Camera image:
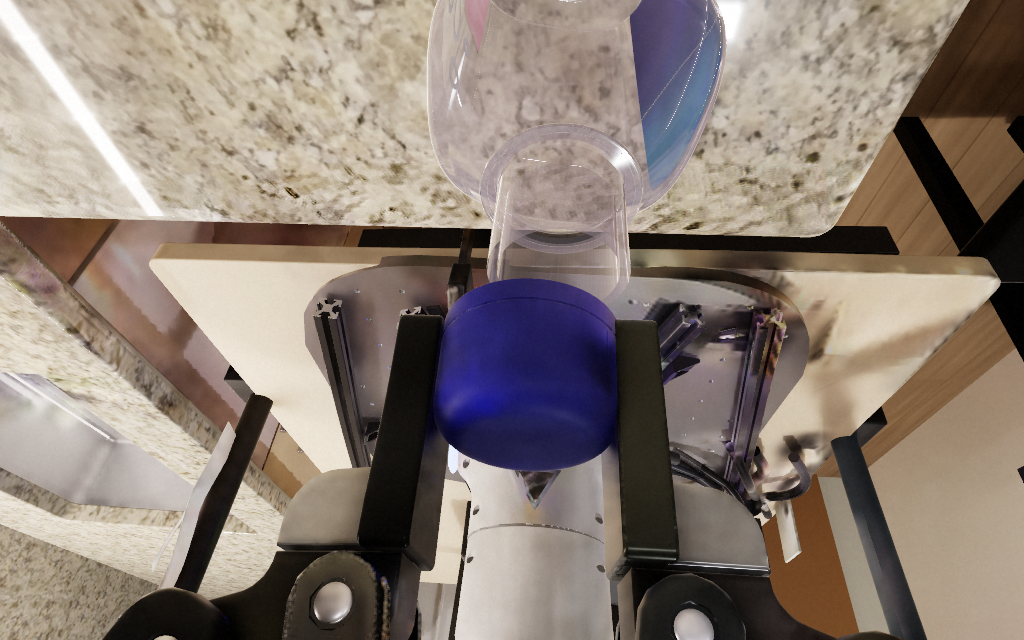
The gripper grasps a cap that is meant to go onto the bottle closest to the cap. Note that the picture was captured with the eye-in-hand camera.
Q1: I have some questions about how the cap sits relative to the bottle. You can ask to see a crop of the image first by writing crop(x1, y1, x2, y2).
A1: crop(320, 40, 740, 460)
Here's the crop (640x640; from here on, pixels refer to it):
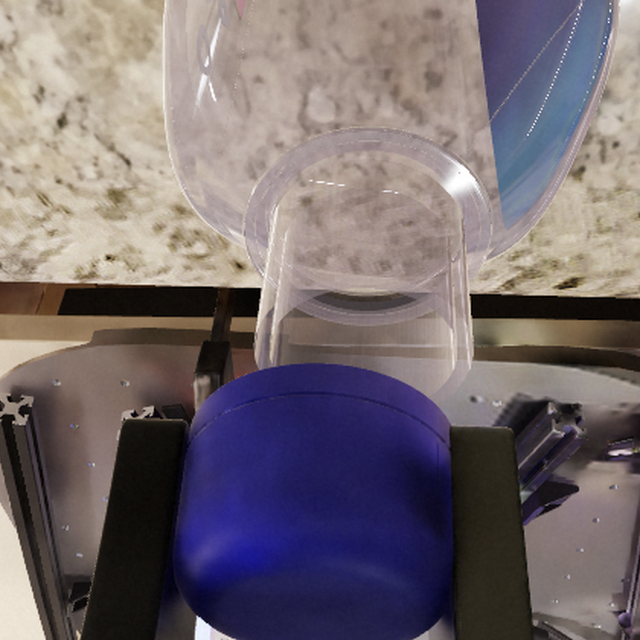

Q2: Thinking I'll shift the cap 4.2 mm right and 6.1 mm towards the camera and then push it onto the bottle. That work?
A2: Yes. It's already straight, so go ahead.

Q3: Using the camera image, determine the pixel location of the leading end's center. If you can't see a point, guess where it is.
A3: (321, 449)

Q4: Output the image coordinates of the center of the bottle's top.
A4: (362, 356)

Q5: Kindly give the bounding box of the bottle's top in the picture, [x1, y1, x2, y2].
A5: [255, 275, 474, 422]

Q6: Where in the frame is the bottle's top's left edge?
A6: (253, 352)

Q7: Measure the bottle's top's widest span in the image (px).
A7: 220 px

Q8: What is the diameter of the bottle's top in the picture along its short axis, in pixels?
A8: 146 px

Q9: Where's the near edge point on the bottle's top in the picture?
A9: (368, 274)

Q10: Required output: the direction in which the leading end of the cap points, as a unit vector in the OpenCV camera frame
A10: [0.07, -0.80, 0.60]

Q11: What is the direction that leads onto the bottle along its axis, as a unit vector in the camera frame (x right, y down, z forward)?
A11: [0.07, -0.80, 0.60]

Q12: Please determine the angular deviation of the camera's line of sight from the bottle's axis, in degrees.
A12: 48°

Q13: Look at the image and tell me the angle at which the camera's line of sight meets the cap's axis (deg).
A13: 55°

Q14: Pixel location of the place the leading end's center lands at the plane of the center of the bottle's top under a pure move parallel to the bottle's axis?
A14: (325, 388)
